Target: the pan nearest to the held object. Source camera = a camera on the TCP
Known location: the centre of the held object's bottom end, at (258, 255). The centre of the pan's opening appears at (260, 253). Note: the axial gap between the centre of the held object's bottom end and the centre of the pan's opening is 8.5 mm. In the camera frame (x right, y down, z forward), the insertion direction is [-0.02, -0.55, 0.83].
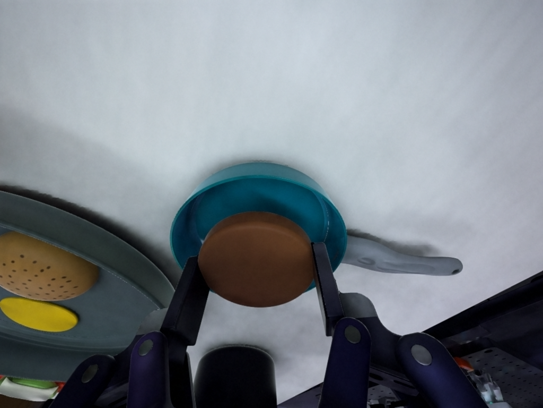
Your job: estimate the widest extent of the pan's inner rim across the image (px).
172
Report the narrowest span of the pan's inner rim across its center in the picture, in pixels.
123
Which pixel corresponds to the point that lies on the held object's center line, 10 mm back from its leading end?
(257, 268)
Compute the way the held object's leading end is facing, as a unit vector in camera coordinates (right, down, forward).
[0.00, -0.50, 0.87]
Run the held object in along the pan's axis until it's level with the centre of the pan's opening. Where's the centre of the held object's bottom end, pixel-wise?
(258, 245)
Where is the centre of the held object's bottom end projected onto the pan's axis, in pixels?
(259, 264)
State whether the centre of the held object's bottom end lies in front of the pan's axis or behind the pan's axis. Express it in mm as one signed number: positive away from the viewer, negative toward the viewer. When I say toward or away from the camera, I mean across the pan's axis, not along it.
-8.0
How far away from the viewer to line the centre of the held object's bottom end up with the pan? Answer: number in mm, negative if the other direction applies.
+8.0
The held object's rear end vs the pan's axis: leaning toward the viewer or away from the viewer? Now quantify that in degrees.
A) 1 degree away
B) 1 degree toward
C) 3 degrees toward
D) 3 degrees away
C
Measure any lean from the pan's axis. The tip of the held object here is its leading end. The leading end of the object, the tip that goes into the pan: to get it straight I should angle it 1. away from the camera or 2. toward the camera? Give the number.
2
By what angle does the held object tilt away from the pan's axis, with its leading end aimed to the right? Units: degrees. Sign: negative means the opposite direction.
+2
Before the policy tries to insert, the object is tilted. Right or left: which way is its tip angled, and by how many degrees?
Right, 2 degrees
